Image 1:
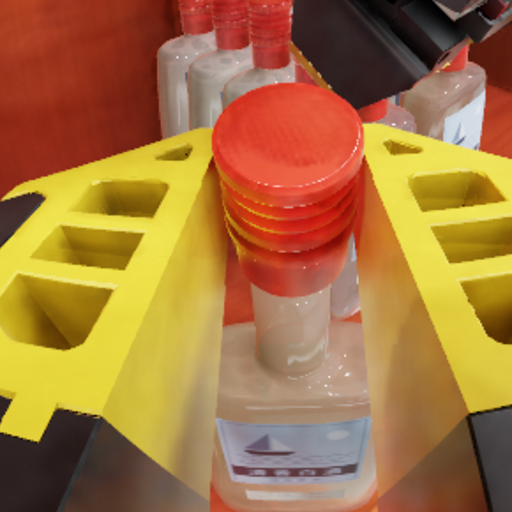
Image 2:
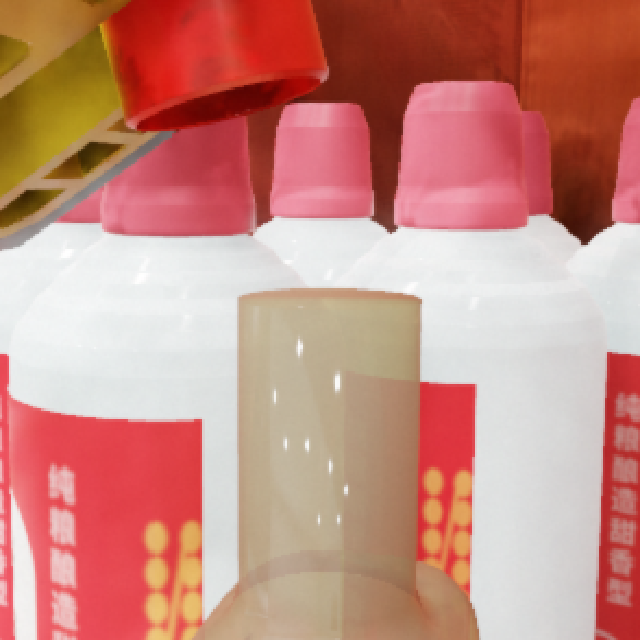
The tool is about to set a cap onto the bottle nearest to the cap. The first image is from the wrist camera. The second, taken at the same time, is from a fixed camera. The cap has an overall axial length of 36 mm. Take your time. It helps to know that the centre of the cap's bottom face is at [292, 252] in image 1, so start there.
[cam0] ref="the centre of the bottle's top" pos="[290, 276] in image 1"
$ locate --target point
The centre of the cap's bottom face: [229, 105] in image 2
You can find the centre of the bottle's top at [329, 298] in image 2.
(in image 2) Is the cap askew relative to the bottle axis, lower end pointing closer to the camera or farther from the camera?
closer

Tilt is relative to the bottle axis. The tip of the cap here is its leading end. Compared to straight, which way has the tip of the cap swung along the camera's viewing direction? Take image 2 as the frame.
Toward the camera

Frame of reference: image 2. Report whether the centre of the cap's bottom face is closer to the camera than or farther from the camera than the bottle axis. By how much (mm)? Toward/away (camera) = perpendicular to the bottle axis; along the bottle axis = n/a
farther, 2.0 mm

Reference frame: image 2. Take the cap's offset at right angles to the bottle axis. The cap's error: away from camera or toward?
Away from the camera.

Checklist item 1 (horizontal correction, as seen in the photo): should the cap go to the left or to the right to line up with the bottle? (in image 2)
Right

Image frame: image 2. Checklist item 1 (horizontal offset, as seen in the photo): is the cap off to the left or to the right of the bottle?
Left
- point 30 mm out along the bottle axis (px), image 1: [288, 178]
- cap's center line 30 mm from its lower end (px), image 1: [288, 158]
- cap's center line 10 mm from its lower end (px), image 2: [204, 7]
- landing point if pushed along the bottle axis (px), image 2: [229, 295]
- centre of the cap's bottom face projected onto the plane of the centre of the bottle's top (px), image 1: [294, 310]

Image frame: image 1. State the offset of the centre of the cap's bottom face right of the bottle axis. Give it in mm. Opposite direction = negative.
0.5

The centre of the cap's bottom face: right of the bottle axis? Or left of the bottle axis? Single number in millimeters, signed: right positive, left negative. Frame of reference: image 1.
0.5
